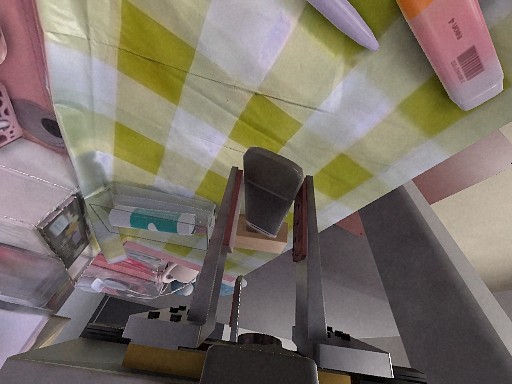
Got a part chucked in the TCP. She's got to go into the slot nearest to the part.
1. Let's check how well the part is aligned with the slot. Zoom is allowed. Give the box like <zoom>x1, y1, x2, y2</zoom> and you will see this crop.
<zoom>200, 160, 320, 280</zoom>
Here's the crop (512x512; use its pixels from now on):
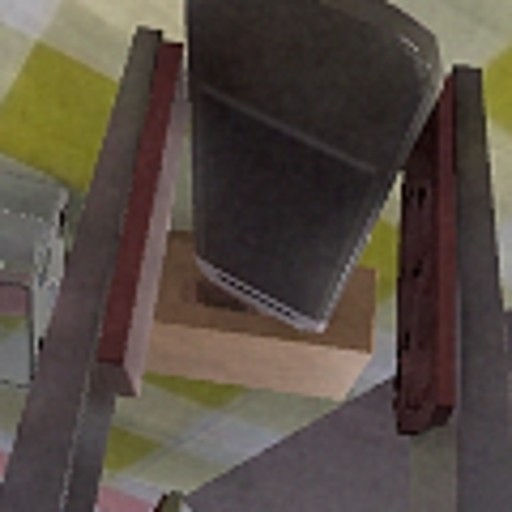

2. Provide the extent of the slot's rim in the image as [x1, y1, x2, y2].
[192, 278, 327, 323]

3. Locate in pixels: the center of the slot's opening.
[259, 300]

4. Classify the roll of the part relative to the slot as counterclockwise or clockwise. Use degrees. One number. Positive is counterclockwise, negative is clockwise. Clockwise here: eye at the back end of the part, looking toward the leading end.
-21

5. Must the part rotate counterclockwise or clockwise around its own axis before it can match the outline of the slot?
counterclockwise

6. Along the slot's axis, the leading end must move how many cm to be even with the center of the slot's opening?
Can't tell exactly from this far: roughly 1.10 to 3.30 cm. A closer look would settle it.

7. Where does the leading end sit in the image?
[259, 297]

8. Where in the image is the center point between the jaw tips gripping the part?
[299, 95]

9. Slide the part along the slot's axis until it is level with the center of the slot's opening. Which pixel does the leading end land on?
[256, 318]

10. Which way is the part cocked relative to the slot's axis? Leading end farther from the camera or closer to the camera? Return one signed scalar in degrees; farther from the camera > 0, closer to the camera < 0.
+1

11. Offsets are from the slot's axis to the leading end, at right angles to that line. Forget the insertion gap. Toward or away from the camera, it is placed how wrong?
Too much toward the camera

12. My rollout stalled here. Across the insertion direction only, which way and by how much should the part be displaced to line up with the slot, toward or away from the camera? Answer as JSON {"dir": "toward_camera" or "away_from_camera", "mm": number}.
{"dir": "away_from_camera", "mm": 5.0}

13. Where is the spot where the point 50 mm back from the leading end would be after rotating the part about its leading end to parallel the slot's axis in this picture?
[273, 210]
